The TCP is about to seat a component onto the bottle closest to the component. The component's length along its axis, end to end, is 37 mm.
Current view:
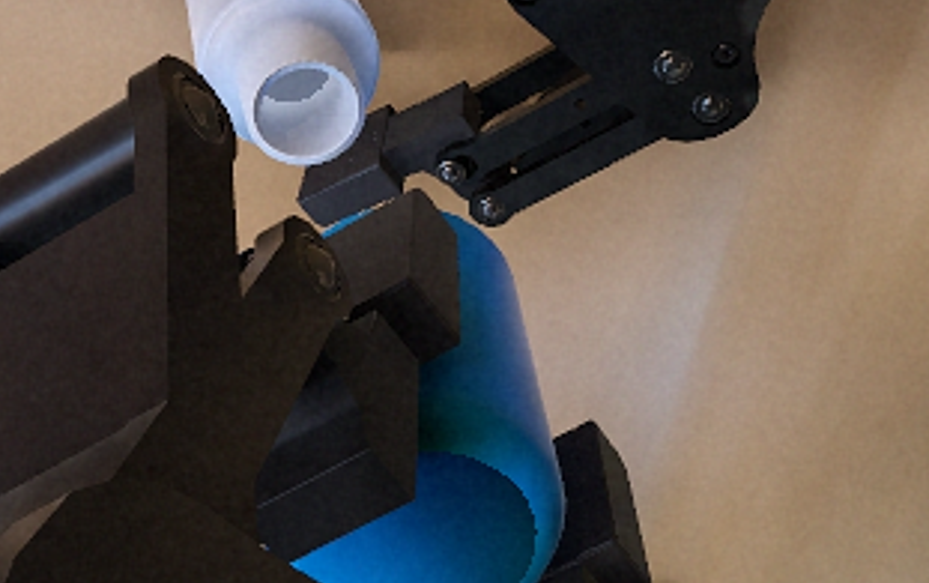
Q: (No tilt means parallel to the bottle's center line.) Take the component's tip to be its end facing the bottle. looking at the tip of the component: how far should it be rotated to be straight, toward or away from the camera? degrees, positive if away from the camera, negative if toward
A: -3°
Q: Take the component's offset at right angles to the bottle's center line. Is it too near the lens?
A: No
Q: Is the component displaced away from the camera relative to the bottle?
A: Yes
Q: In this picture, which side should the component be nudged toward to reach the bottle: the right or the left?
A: It should be nudged toward the left.
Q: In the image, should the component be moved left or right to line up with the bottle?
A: Left
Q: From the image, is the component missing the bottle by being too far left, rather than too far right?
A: No
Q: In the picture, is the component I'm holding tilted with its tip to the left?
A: No
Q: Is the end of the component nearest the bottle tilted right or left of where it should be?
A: right
